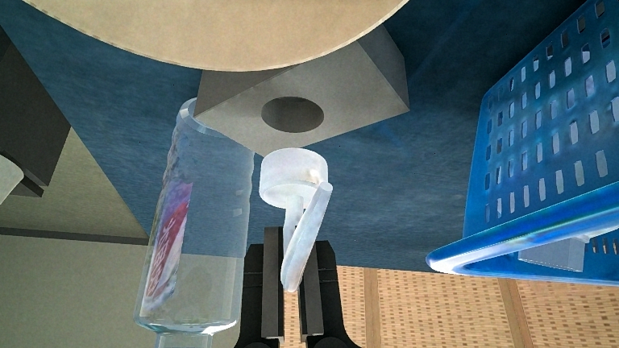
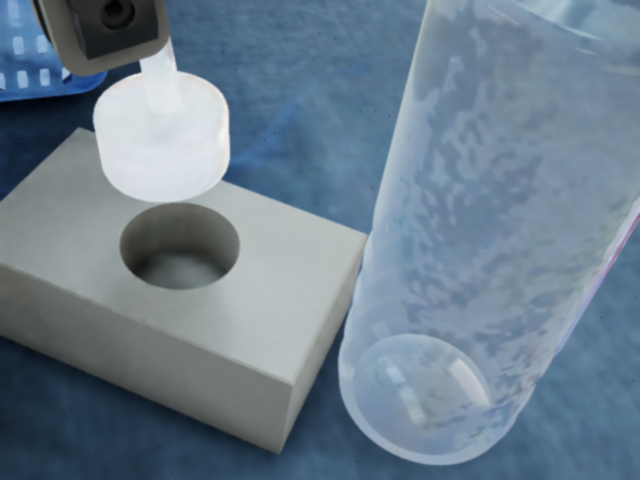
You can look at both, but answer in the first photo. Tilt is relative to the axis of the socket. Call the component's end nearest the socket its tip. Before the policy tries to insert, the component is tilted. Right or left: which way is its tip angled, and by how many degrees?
Left, 2 degrees
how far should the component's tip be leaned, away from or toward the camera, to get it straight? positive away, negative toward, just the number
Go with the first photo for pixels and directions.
-4°
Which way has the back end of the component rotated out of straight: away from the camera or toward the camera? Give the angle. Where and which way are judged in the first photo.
Toward the camera, 4°
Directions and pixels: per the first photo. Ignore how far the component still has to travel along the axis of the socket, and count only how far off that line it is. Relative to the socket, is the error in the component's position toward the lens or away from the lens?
Toward the lens
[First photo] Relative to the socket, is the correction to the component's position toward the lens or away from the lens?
Away from the lens
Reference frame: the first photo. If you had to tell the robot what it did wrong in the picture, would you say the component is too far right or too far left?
I'd say it's too far right.
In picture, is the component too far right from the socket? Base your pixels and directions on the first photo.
Yes
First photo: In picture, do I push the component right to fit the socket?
No
